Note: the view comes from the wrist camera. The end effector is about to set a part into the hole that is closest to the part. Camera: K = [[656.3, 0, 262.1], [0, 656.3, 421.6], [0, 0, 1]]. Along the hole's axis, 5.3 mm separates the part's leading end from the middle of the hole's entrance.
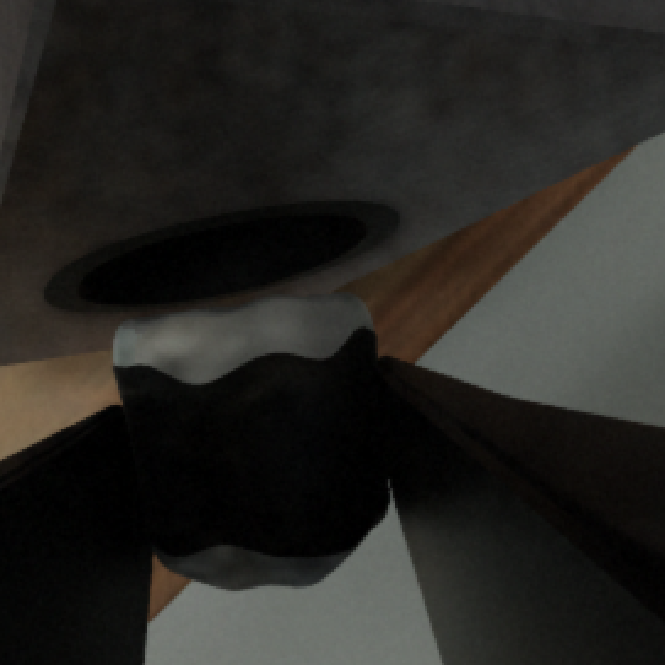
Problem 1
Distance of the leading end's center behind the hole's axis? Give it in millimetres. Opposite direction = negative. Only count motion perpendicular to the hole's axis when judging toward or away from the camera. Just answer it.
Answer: -0.8
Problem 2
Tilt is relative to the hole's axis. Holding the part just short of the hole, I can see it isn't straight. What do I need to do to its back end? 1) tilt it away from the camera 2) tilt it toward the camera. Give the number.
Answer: 2
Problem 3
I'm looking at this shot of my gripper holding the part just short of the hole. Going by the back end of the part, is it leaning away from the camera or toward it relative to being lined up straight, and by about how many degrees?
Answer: Away from the camera, 5°
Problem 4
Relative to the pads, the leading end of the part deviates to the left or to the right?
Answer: right
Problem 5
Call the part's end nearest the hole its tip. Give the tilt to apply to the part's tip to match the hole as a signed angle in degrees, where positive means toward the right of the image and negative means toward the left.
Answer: -4°
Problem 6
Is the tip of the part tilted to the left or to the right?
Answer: The tip is tilted to the right.
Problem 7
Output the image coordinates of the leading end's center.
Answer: [236, 304]
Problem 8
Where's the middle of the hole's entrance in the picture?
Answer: [223, 267]
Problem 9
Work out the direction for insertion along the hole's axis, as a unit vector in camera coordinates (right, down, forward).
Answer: [-0.22, -0.98, -0.02]
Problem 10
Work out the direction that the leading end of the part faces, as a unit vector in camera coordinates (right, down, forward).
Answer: [-0.14, -0.98, -0.11]
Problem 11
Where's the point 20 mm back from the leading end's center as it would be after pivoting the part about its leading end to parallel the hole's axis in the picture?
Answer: [269, 455]
